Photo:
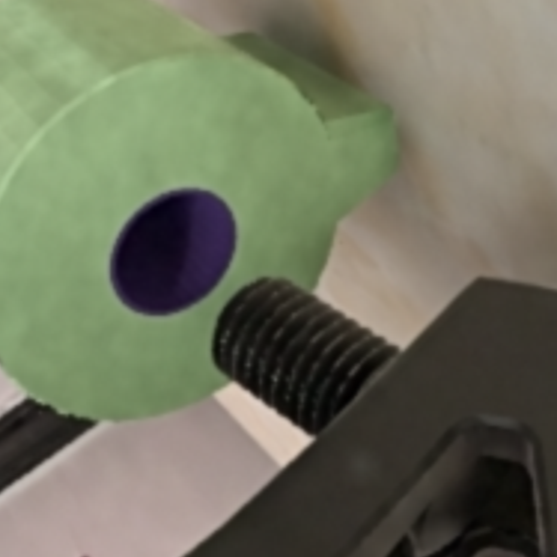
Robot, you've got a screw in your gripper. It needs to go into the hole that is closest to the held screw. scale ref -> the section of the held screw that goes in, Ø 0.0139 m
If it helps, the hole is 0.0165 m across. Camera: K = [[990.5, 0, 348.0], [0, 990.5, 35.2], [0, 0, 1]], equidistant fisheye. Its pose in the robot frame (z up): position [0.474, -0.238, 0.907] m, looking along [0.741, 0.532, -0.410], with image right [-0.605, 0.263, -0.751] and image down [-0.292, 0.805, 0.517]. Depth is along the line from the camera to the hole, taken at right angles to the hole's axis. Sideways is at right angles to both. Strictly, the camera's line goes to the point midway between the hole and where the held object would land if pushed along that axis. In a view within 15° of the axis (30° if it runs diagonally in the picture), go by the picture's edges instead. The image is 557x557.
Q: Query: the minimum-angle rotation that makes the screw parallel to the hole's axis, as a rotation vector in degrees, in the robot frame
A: [0, 10, 9]
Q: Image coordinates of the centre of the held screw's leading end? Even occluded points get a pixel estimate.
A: (246, 322)
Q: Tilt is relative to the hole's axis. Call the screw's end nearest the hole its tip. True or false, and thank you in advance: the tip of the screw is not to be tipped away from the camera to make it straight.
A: False
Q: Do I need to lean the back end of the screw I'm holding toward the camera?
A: Yes.
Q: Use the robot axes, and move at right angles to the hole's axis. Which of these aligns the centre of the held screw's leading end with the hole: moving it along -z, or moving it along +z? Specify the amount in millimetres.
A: 1.0 mm +z
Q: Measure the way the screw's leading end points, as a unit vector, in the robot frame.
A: [0.97, -0.16, 0.17]
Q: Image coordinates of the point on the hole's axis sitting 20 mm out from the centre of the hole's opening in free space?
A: (262, 335)
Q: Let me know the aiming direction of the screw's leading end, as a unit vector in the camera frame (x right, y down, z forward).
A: [-0.76, -0.33, 0.57]
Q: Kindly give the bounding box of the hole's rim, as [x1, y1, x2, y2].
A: [115, 194, 231, 310]
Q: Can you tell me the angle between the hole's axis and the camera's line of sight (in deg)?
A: 41
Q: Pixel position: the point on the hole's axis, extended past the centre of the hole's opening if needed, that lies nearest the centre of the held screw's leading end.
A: (226, 302)
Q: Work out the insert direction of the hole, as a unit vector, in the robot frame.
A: [1.00, 0.00, 0.00]
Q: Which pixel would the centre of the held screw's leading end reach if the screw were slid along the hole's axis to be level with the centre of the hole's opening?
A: (194, 274)
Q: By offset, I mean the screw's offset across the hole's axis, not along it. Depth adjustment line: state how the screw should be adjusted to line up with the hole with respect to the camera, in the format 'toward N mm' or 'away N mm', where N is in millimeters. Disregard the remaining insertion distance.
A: toward 4.8 mm
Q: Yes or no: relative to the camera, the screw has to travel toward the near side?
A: Yes
